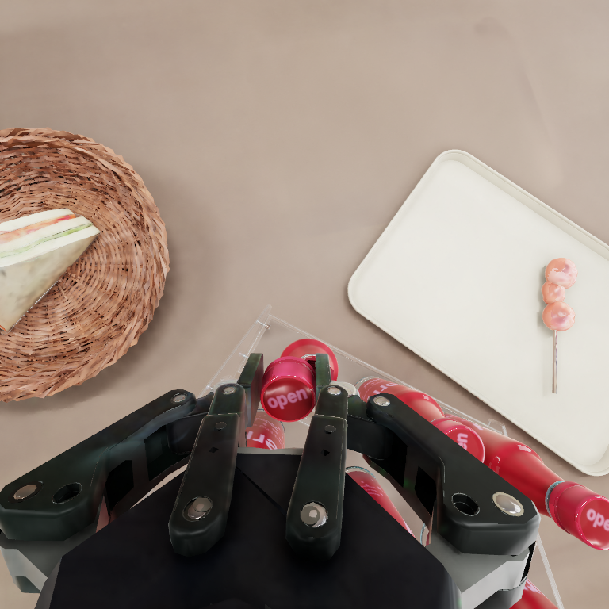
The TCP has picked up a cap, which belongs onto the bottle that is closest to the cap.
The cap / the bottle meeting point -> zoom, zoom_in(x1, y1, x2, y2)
zoom_in(210, 320, 380, 490)
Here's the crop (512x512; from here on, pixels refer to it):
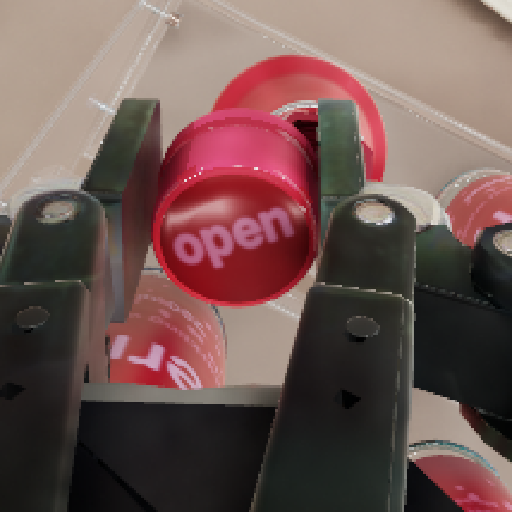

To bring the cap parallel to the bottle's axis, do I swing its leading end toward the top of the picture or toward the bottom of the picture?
Down

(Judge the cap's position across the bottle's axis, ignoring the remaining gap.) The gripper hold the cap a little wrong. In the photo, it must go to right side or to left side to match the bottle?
Right side

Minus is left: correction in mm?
14.0 mm

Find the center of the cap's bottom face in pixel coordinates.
(241, 180)

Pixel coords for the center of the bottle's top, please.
(314, 172)

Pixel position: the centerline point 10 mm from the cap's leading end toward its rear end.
(237, 213)

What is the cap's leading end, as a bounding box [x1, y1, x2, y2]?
[160, 108, 321, 249]

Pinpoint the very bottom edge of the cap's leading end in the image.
(242, 250)

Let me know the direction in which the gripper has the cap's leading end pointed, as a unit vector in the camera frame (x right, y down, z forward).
[0.01, -0.30, 0.95]

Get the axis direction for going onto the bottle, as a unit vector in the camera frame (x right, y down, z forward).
[-0.05, 0.15, 0.99]

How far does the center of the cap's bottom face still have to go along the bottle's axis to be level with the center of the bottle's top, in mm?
Hard to tell from nearly end-on: about 0 to 17 mm. A side view would settle it.

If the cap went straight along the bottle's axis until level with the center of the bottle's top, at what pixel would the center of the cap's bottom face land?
(241, 175)

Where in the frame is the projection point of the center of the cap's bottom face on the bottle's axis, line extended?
(318, 177)

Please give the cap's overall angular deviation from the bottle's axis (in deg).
26
